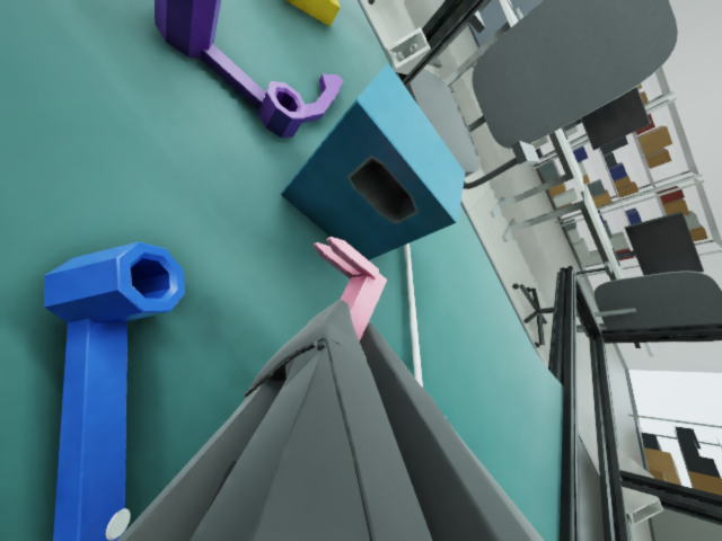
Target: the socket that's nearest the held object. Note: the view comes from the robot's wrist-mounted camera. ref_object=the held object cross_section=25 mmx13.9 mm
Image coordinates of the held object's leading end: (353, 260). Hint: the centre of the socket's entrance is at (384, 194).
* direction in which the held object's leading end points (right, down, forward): [0.42, -0.83, 0.38]
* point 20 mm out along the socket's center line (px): (369, 227)
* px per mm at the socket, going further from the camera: 2.1
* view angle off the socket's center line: 39°
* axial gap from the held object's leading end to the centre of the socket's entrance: 34 mm
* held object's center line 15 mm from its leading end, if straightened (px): (335, 298)
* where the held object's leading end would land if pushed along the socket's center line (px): (381, 197)

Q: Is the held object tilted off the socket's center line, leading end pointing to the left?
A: no

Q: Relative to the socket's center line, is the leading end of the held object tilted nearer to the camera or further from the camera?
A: nearer

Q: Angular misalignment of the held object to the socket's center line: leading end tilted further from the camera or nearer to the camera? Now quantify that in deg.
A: nearer, 11°

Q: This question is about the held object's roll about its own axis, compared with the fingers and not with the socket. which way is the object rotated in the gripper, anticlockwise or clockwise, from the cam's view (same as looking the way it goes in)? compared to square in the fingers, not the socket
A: clockwise

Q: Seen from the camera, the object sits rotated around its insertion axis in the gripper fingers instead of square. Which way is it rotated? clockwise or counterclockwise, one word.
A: clockwise

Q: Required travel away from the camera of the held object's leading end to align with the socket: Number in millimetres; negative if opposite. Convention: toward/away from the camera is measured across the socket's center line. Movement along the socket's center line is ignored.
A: -2

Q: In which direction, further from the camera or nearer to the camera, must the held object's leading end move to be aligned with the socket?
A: nearer

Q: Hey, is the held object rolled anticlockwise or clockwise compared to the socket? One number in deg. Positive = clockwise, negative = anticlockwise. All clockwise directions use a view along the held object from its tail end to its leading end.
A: 1

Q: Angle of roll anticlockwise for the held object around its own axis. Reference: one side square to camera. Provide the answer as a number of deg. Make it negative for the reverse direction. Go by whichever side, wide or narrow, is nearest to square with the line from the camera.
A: -26
